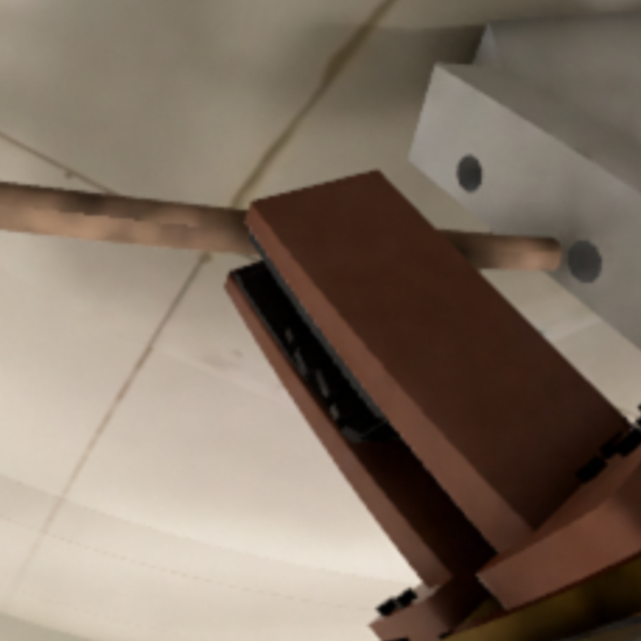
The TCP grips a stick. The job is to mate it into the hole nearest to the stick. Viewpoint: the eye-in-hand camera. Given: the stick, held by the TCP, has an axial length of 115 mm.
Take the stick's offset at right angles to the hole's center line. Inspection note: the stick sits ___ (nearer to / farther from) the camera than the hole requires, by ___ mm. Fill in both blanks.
Farther from, 6.0 mm

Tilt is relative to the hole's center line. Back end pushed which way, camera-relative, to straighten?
Toward the camera.

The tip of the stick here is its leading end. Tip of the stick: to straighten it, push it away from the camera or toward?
Away

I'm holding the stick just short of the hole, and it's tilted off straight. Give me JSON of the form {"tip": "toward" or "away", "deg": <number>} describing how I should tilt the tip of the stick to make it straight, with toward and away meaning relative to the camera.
{"tip": "away", "deg": 8}

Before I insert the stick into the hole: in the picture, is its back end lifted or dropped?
Lifted

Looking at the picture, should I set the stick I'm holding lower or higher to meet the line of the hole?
lower

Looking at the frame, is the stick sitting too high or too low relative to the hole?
Too high
